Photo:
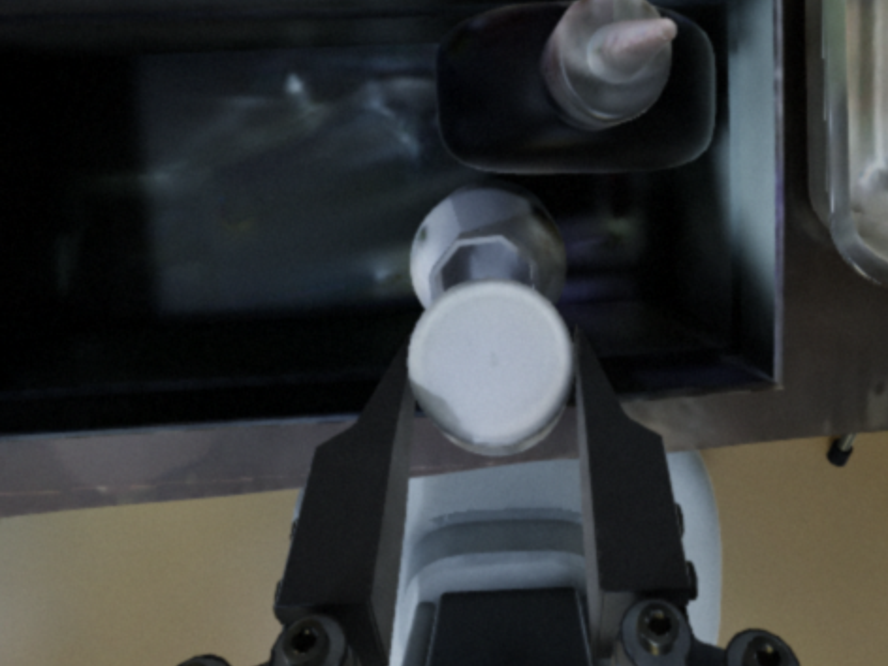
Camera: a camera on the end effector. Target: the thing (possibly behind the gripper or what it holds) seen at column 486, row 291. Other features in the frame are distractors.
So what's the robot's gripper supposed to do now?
Tilt the held object's back end 28° down in the image, pivoting on its leading end. Move the held object 2.3 mm left and 14.6 mm up in the image. Then push it straight on.
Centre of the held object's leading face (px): (495, 376)
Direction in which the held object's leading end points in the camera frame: [-0.05, 0.36, 0.93]
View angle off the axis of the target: 12°
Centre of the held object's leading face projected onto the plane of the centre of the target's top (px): (496, 352)
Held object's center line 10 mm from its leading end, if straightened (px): (494, 392)
